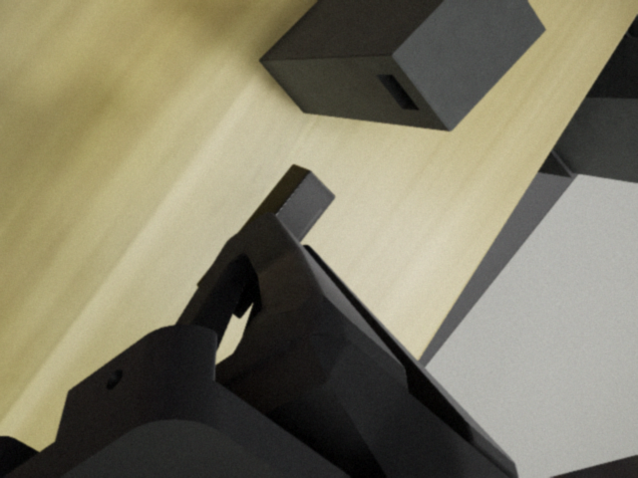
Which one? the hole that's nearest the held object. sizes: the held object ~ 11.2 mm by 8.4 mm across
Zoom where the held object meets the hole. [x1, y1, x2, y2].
[180, 50, 420, 290]
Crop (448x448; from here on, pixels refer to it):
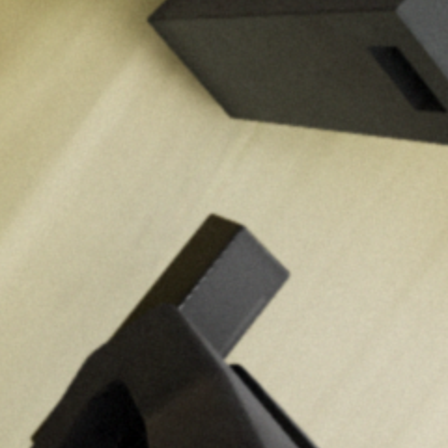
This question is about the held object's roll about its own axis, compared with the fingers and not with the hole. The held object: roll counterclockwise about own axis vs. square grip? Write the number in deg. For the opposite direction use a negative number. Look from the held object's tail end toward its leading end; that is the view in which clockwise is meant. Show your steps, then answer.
Across its leading end, its midline runs from x=226, y=217 to x=276, y=268
Square in the fingers, that would run from x=224, y=216 to x=278, y=268
So it's rolled about 6° clockwise
Answer: -6
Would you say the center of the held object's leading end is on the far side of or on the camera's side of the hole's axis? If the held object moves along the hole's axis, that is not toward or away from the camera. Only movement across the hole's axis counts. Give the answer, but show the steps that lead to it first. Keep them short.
Leading end at x=251, y=243, hole at x=406, y=79
Gap along the axis ≈ 30.3 mm
Pushed straight in, it lands at x=403, y=85
Its miss has a component of 6.8 px away from the camera
Scale that way ≈ 2.54 px/mm
Offset = 6.8 / 2.54 = 2.7 mm
Answer: Far side
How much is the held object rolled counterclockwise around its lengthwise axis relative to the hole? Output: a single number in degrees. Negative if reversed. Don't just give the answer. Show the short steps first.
Across its leading end, its midline runs from x=226, y=217 to x=276, y=268
Matched to the hole, that would run from x=223, y=216 to x=279, y=269
So it's rolled about 11° clockwise
Answer: -11
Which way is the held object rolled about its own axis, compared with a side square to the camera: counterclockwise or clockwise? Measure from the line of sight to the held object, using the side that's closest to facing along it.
Clockwise
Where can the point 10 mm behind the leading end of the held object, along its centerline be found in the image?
x=205, y=301
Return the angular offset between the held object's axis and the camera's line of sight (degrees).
79
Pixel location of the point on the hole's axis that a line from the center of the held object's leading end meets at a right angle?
x=253, y=238
